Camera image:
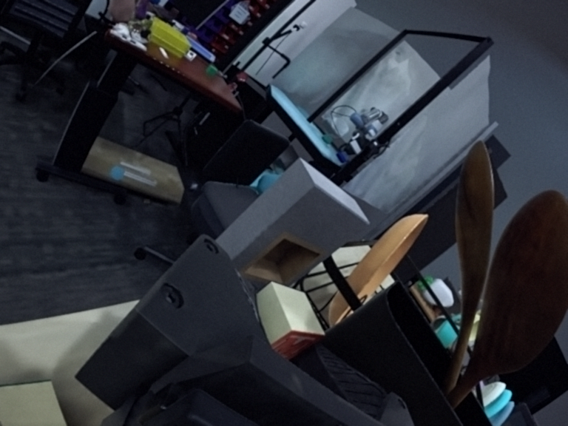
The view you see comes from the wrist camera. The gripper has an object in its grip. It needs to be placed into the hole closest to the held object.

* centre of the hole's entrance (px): x=283, y=263
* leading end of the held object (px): x=270, y=301
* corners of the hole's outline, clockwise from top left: x=243, y=272, x=284, y=238, x=320, y=254, x=282, y=283
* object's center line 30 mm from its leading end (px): x=289, y=347
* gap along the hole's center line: 0.018 m
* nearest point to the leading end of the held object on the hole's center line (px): x=292, y=289
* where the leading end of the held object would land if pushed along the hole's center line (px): x=262, y=275
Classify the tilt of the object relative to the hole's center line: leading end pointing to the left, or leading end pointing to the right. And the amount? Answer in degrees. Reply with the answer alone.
left, 4 degrees
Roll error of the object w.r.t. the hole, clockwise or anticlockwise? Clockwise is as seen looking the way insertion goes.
clockwise
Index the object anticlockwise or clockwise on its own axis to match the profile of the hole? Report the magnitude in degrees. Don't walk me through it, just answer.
anticlockwise, 4 degrees
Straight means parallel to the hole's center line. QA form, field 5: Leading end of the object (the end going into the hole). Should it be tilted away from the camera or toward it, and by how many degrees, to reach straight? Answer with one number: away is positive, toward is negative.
-3°
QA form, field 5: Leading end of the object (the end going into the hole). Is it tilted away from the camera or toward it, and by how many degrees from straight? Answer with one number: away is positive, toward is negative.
3°
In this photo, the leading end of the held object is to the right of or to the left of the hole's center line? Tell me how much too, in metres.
left, 0.014 m
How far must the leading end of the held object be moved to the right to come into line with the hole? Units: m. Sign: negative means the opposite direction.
0.014
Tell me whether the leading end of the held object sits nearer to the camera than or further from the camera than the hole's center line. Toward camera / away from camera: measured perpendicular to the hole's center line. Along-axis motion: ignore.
further
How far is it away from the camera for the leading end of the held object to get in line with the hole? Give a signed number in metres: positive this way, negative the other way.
-0.005
